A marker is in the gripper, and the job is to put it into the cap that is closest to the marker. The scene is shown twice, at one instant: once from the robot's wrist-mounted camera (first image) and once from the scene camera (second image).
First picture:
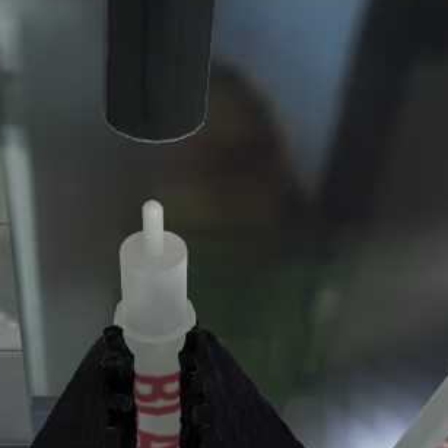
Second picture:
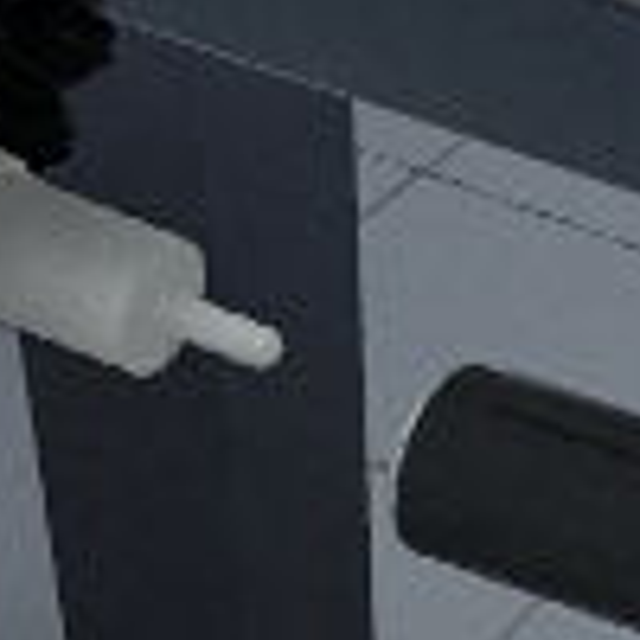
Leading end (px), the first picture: (152, 202)
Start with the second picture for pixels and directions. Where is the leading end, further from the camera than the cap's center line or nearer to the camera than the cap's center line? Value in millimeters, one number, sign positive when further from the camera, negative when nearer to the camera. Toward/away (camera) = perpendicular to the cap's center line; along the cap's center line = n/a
-1.8
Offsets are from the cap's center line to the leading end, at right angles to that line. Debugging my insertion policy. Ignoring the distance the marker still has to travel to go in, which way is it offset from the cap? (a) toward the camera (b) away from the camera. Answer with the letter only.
a
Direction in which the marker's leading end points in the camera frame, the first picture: [-0.05, -0.82, -0.57]
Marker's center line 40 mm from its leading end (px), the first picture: (158, 441)
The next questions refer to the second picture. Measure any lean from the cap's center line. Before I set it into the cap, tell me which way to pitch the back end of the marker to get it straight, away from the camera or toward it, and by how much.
Away from the camera by 6°
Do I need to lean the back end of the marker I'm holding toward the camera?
No.
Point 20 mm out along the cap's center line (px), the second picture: (104, 333)
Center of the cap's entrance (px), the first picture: (154, 114)
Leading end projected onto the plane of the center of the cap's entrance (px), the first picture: (155, 130)
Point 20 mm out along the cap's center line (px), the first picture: (147, 255)
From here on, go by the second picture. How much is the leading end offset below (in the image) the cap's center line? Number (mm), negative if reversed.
-2.0
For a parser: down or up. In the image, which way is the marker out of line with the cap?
up
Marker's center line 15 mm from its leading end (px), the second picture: (14, 248)
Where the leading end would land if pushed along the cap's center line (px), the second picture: (440, 412)
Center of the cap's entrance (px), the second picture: (441, 455)
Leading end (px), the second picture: (279, 354)
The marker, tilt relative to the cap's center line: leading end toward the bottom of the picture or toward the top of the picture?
Down
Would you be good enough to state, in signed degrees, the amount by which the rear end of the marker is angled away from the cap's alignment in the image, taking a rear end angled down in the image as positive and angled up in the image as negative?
-2°
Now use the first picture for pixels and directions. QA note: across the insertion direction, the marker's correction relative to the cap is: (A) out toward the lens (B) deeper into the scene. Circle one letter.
B
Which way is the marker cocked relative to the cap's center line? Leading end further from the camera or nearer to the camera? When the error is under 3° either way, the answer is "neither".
Further
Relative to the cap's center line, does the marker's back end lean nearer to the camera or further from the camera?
Nearer
